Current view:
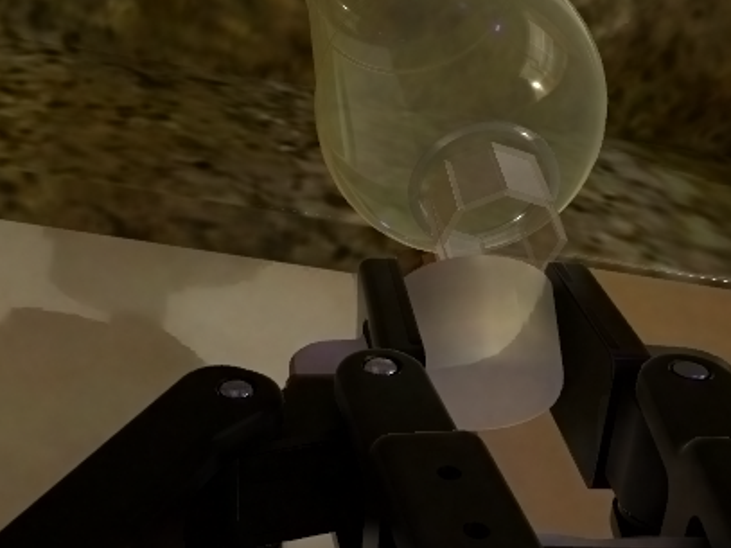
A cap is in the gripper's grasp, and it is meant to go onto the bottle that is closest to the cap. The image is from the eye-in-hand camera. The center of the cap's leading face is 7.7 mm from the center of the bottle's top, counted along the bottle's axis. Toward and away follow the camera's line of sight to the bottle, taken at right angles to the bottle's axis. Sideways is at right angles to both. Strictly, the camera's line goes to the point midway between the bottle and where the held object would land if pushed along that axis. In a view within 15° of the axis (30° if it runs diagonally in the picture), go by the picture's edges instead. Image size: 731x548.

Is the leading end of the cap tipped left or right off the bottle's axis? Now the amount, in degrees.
8.6° right
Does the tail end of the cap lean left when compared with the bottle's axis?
Yes
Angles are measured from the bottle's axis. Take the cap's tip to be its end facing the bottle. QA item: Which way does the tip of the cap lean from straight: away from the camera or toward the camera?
The tip leans 17.2° toward the camera.
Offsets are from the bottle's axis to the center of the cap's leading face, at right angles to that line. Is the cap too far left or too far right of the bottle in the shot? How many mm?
Left, 8 mm
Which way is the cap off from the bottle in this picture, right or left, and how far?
Left, 8 mm
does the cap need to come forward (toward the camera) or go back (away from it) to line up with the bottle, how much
forward, 4 mm
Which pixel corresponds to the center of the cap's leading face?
[469, 300]
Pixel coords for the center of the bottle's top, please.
[501, 243]
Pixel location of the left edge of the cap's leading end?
[389, 312]
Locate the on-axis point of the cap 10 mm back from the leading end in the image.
[473, 350]
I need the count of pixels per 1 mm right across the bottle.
5.9
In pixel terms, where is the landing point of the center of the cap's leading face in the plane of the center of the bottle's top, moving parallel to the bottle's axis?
[461, 272]
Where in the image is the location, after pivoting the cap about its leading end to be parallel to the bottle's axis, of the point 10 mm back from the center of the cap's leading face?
[479, 338]
